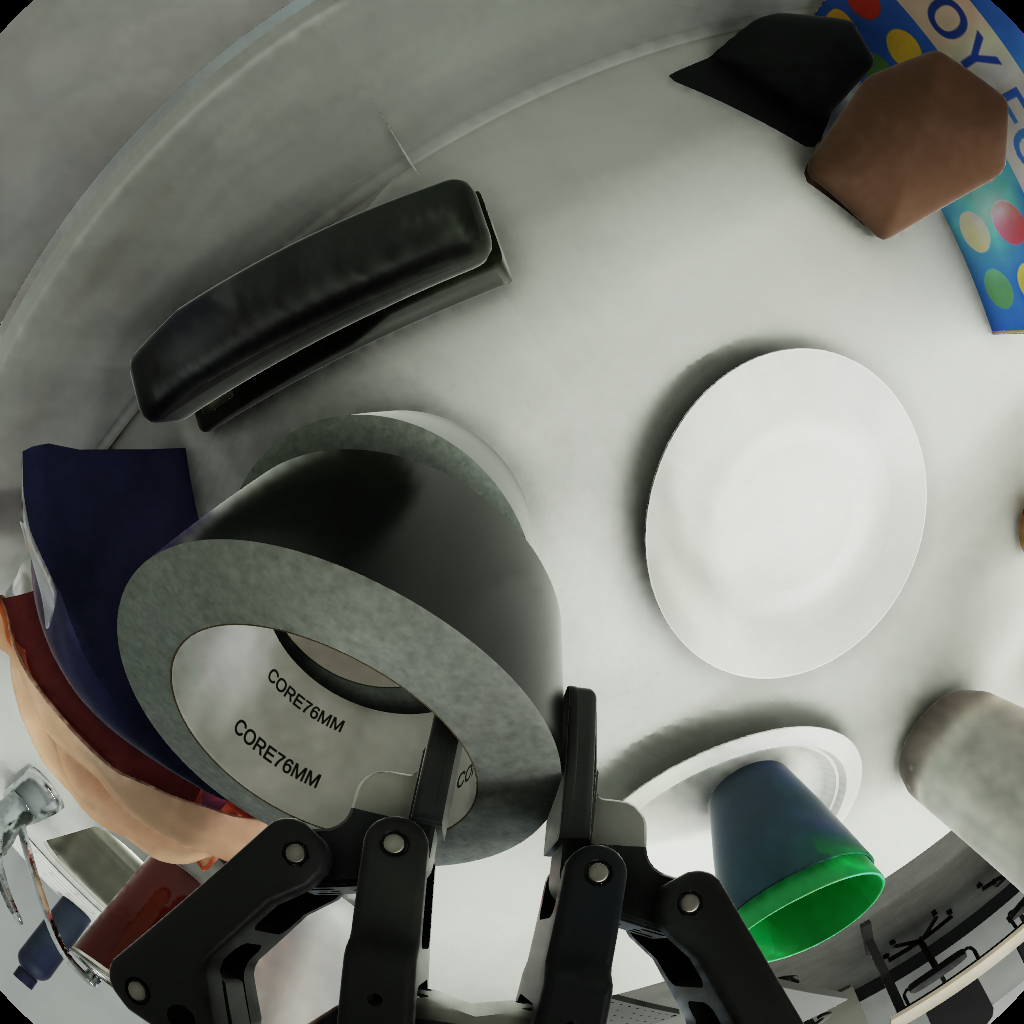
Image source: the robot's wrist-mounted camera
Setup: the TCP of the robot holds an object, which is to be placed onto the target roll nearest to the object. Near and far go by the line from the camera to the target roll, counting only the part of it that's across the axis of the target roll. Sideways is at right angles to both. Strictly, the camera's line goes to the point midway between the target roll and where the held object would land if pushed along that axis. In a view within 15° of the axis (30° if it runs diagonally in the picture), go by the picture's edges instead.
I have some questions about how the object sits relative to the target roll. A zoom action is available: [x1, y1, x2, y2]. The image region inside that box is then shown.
[120, 340, 670, 890]
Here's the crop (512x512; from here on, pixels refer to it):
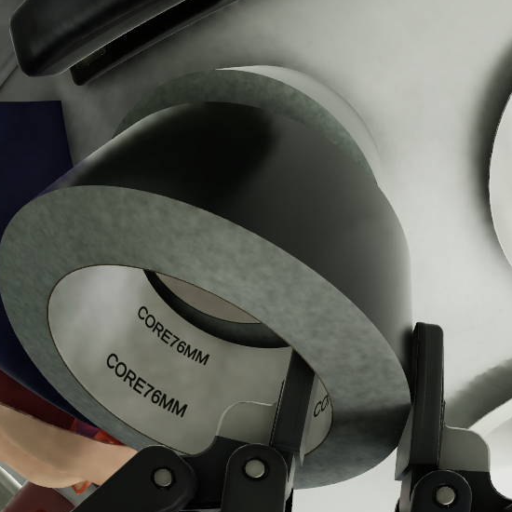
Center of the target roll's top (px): (227, 229)
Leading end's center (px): (236, 268)
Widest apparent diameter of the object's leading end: 335 px
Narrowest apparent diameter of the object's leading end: 254 px
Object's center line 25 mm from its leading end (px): (211, 319)
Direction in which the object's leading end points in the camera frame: [0.08, -0.41, 0.91]
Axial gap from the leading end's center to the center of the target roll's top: 10.8 mm
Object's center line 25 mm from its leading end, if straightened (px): (210, 307)
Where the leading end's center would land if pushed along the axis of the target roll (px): (246, 254)
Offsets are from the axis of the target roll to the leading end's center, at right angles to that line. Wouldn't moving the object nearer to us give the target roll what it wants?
Yes
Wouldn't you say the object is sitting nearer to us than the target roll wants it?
No
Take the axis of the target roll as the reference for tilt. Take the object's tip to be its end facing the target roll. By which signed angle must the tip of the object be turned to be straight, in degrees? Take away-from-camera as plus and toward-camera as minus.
+10°
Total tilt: 11 degrees
